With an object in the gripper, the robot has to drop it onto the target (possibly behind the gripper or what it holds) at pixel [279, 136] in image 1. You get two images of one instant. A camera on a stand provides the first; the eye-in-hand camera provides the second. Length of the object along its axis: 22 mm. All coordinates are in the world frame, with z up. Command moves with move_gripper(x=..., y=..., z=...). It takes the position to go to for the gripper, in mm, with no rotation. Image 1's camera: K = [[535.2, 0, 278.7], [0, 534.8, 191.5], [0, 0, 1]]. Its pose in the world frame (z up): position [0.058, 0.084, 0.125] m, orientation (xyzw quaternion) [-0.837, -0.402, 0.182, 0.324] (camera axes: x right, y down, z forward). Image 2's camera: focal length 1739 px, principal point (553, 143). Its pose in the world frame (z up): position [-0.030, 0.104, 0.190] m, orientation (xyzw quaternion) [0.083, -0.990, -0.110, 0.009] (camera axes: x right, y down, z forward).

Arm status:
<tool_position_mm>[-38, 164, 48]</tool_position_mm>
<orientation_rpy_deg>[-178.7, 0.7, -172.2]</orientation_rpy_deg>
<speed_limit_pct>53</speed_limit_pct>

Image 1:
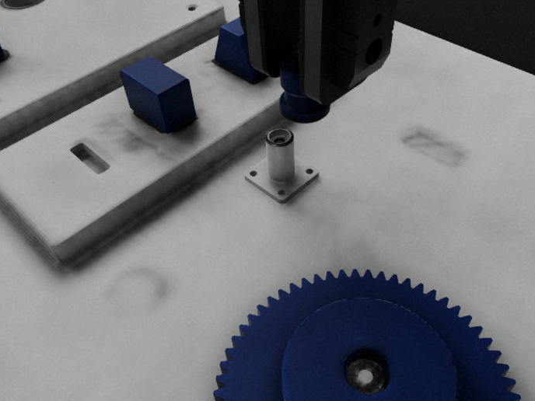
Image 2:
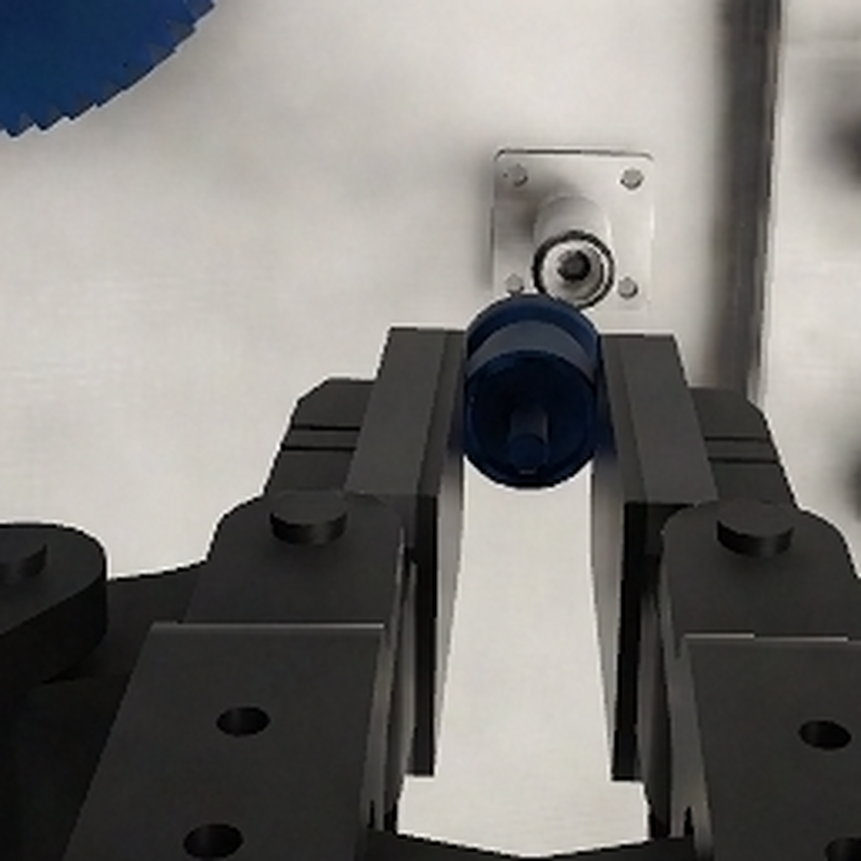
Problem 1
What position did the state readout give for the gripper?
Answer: [-38, 164, 48]
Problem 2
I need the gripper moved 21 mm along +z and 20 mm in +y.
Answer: move_gripper(x=-38, y=184, z=69)
